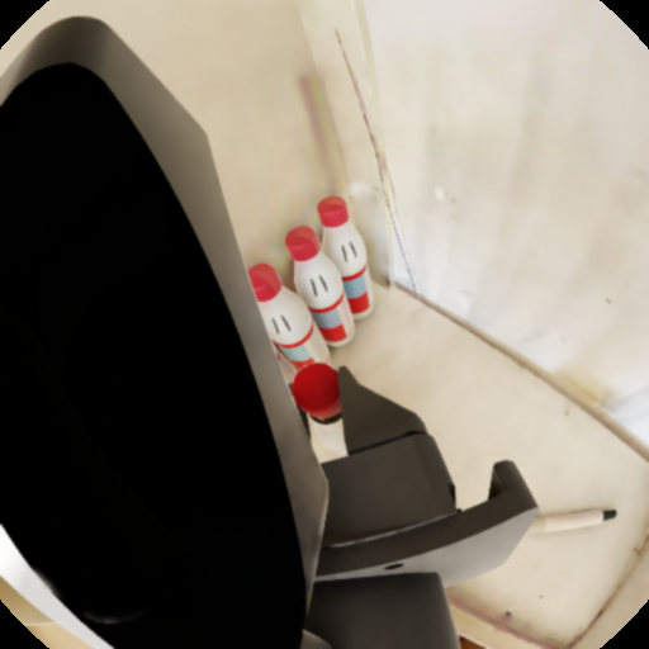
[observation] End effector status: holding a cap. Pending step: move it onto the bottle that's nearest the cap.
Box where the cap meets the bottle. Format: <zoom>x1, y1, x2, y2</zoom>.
<zoom>280, 340, 410, 470</zoom>
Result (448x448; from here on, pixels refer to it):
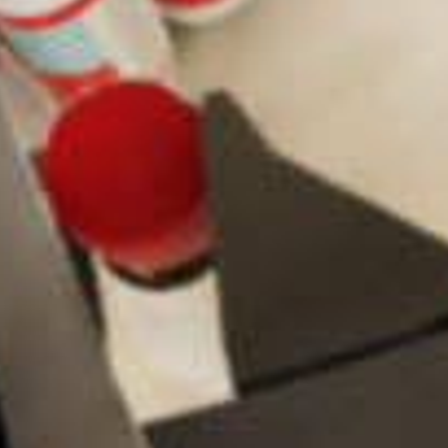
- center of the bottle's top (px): [162, 220]
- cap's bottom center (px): [151, 186]
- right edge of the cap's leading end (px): [236, 178]
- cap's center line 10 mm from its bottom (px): [130, 166]
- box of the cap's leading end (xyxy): [69, 105, 236, 270]
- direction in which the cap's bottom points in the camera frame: [0.28, 0.47, 0.84]
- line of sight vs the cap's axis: 22.6°
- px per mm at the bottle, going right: 6.8
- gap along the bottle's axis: 2.8 mm
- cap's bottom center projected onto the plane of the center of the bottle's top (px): [155, 191]
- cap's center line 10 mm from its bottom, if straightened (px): [134, 166]
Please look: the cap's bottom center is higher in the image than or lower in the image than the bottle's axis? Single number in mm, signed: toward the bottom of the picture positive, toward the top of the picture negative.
-4.6
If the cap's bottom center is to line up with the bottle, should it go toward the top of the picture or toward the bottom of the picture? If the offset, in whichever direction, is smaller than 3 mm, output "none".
down
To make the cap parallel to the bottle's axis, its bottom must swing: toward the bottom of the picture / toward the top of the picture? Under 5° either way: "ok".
ok
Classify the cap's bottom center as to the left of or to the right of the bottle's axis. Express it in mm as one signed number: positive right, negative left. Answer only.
-1.0
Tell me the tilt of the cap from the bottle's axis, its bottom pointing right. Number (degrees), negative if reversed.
3.2
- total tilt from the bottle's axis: 3.2°
